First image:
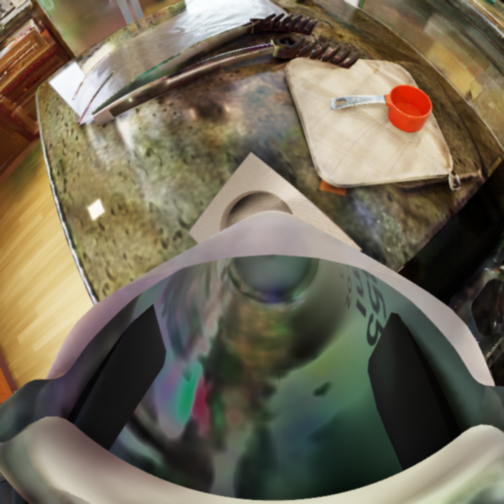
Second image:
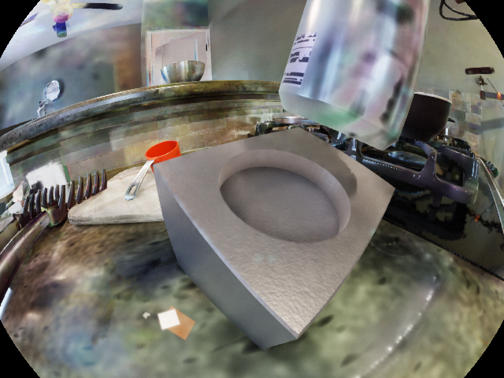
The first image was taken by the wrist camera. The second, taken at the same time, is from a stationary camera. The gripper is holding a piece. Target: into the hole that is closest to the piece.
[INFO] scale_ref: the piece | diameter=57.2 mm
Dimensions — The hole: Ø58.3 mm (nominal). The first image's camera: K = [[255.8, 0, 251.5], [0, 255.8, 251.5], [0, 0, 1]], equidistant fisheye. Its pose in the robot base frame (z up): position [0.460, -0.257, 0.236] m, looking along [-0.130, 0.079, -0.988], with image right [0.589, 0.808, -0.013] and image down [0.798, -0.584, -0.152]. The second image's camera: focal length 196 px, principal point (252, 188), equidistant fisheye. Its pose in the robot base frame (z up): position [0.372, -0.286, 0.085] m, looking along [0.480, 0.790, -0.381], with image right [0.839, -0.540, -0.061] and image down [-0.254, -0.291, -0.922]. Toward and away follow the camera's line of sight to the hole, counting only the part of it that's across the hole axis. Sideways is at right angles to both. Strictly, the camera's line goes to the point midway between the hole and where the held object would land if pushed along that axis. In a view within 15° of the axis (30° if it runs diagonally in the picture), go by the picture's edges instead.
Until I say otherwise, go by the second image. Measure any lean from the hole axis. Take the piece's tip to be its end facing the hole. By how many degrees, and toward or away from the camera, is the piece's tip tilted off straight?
14 degrees, toward the camera.
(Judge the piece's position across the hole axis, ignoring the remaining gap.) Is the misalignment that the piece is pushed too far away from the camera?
Yes
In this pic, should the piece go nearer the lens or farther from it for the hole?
Nearer
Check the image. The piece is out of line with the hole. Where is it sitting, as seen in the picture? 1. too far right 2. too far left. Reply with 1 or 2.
1
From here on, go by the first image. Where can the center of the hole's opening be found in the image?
(256, 230)
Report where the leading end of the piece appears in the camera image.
(272, 256)
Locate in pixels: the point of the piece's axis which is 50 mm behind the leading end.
(272, 279)
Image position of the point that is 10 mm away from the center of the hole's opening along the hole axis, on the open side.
(252, 230)
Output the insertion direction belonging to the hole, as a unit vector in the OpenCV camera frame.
[0.30, -0.10, 0.95]
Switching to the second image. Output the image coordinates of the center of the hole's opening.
(288, 184)
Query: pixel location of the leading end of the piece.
(333, 127)
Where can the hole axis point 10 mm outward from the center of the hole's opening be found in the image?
(295, 165)
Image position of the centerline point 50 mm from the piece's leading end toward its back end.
(363, 32)
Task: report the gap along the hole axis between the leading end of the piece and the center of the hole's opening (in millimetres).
23.8 mm
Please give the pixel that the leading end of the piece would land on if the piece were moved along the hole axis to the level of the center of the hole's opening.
(316, 169)
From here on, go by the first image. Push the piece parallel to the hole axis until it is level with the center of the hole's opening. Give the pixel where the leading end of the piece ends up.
(279, 252)
